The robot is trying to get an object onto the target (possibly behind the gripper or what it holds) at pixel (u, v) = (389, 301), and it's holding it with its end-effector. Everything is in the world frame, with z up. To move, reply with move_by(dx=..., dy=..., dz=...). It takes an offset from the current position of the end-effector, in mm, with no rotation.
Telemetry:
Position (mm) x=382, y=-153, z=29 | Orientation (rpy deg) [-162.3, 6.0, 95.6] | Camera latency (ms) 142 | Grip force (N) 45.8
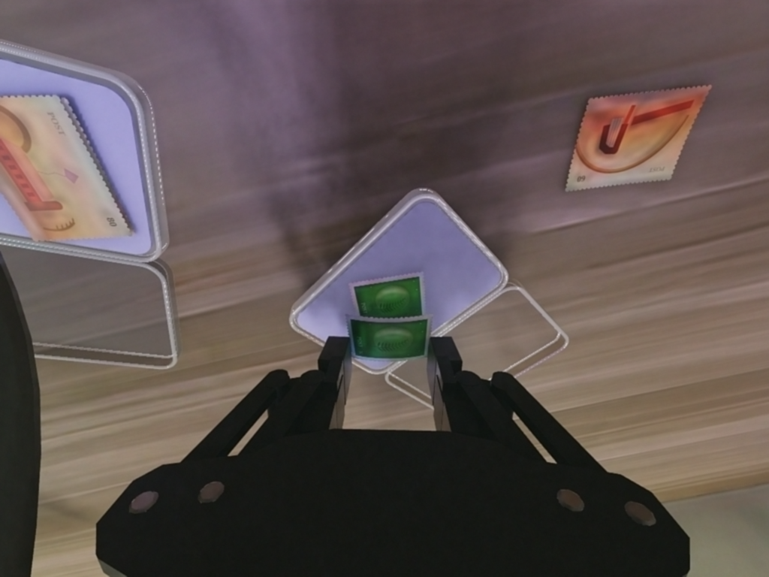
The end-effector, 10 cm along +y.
move_by(dx=0, dy=100, dz=0)
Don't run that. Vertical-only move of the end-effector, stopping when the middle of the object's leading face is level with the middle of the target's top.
move_by(dx=0, dy=0, dz=-20)
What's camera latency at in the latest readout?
142 ms
